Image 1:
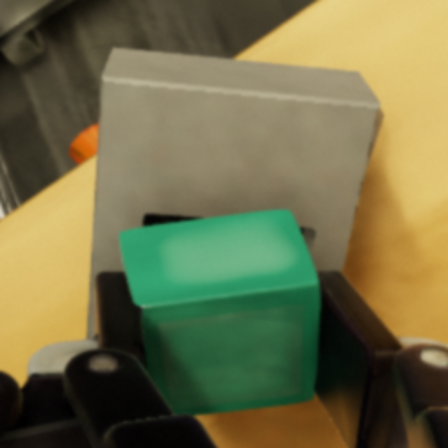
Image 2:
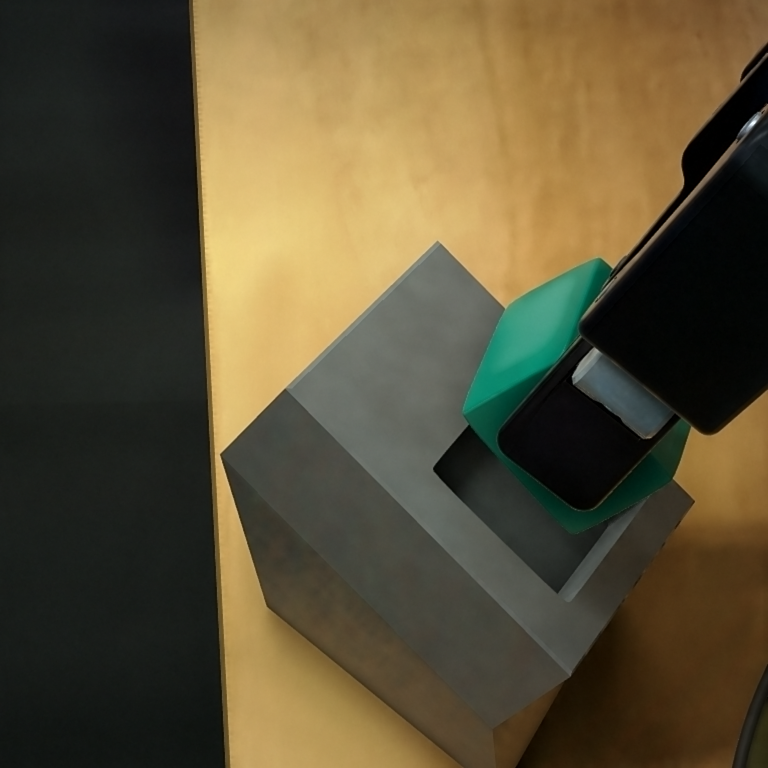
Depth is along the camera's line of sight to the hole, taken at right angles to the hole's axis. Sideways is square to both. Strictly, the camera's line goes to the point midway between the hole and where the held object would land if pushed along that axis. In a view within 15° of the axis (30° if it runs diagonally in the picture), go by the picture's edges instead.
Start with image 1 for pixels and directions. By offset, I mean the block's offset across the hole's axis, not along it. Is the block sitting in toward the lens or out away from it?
in

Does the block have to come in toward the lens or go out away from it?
out

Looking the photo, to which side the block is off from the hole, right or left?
Left

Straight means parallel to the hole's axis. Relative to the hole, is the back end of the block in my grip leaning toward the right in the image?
Yes

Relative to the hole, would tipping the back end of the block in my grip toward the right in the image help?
No

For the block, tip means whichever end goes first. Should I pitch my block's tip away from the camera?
Yes.

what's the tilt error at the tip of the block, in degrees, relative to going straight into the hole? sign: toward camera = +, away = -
+13°

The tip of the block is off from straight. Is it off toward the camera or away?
toward

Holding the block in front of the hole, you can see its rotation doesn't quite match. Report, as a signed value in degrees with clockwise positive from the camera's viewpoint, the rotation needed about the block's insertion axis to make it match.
+10 degrees
